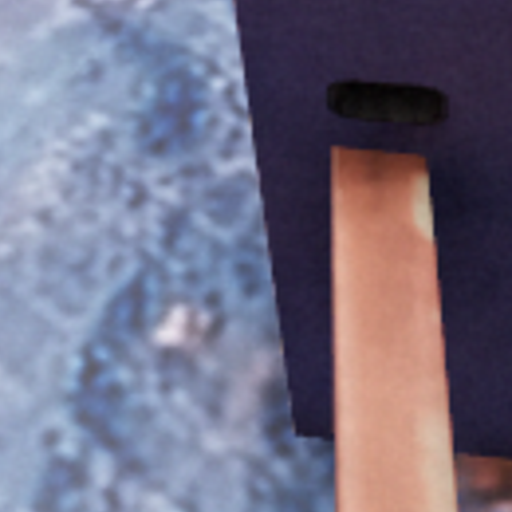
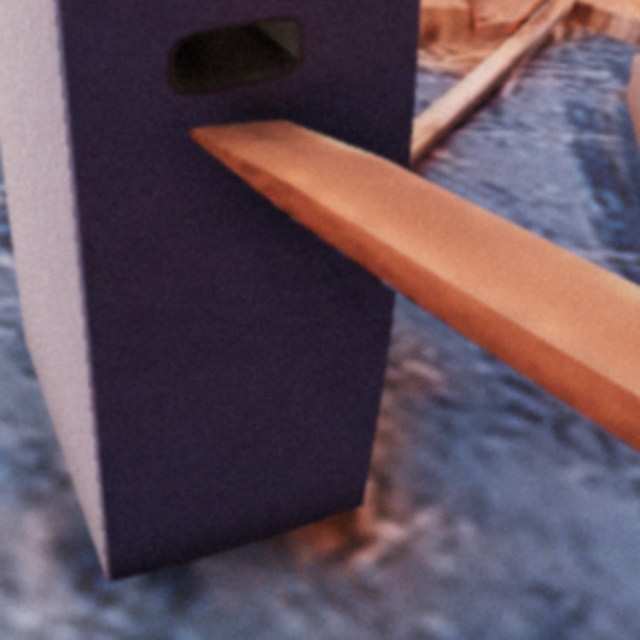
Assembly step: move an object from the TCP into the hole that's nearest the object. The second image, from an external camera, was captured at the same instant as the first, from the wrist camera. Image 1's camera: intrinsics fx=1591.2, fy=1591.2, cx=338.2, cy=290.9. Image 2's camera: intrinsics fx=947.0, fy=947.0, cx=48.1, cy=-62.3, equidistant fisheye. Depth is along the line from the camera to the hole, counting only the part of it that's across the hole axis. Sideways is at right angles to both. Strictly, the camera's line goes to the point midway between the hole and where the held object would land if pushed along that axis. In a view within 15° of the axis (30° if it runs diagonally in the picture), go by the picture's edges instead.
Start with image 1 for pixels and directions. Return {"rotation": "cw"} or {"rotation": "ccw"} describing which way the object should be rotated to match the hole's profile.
{"rotation": "ccw"}
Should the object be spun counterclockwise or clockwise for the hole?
Counterclockwise
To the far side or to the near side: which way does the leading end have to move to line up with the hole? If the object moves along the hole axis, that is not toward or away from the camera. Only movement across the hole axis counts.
Near side
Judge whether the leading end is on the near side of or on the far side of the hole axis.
Far side
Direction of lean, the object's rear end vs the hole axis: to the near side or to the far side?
Near side
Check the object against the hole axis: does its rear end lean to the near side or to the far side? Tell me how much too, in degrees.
Near side, 5°
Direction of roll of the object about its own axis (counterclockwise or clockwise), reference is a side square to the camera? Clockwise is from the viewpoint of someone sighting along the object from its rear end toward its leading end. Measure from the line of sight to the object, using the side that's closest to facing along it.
Clockwise
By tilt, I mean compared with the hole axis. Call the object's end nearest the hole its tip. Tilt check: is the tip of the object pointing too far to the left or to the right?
left
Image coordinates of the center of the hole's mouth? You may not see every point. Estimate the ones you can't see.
(386, 102)
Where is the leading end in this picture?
(378, 153)
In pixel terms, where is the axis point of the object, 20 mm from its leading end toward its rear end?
(383, 292)
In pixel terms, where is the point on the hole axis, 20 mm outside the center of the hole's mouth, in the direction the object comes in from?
(358, 246)
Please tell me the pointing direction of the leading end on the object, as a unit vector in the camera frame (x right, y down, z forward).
[-0.01, -0.76, 0.65]
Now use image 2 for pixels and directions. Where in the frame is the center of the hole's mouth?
(237, 56)
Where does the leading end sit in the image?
(239, 127)
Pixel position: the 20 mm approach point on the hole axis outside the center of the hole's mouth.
(349, 160)
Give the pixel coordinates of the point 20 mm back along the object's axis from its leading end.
(388, 220)
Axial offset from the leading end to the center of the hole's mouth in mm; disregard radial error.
2.0 mm
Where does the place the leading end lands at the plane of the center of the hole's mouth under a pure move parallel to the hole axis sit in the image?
(230, 118)
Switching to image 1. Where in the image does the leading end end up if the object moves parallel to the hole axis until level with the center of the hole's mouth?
(381, 140)
